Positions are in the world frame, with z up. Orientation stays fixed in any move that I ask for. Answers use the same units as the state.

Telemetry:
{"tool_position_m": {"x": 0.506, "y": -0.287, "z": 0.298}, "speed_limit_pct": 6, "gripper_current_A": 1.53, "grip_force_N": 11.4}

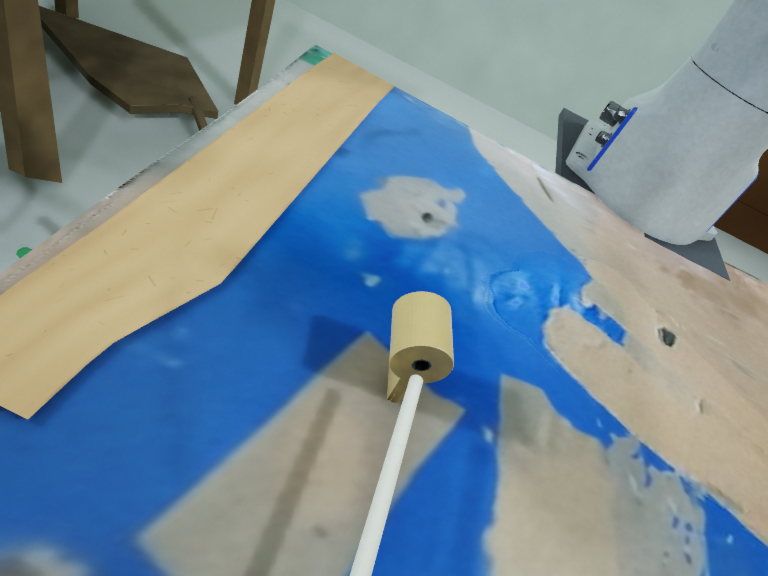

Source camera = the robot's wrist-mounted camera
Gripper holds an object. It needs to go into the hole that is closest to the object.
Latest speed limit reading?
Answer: 6%
